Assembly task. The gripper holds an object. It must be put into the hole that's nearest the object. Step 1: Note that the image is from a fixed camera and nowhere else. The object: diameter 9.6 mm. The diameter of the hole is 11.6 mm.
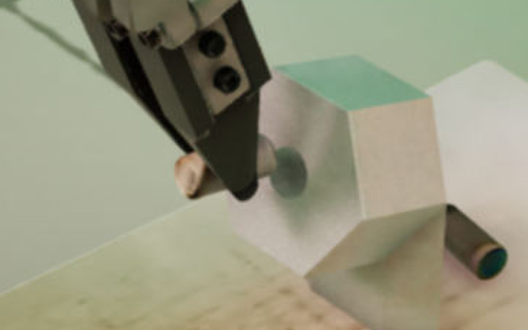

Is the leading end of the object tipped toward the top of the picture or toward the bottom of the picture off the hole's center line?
up

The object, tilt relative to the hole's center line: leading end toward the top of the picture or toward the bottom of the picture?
up

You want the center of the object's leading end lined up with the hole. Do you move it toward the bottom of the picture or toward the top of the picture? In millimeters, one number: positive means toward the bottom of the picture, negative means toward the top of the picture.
5

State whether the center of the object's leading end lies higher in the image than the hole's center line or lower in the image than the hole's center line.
higher

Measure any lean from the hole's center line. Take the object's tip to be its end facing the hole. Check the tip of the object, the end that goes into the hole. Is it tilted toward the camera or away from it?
Toward the camera

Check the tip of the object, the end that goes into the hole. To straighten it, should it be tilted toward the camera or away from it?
Away from it

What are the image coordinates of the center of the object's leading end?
(263, 154)

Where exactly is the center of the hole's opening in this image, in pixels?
(287, 173)

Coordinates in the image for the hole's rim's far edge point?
(268, 176)

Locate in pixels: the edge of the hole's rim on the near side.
(307, 169)

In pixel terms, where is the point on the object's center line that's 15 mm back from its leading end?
(208, 171)

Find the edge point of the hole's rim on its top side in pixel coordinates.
(283, 146)

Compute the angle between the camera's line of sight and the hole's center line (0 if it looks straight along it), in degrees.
44

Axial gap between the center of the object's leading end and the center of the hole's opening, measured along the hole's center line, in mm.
6 mm

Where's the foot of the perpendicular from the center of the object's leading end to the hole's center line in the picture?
(267, 177)

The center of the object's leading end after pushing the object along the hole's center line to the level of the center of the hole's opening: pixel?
(284, 150)
